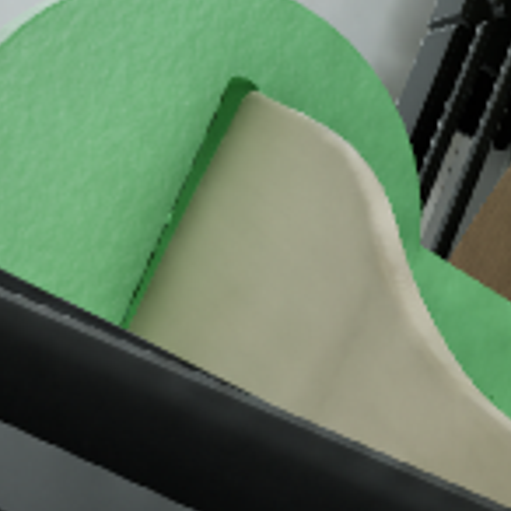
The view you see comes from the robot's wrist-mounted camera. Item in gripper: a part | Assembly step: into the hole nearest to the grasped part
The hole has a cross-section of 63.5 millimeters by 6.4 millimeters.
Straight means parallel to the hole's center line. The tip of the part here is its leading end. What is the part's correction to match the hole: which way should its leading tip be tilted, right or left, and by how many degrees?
Right, 3 degrees
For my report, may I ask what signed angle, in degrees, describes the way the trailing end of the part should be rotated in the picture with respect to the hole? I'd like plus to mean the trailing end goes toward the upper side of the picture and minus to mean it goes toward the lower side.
+9°
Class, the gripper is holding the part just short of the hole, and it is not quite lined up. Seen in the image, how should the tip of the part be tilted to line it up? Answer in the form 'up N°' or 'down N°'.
down 9°
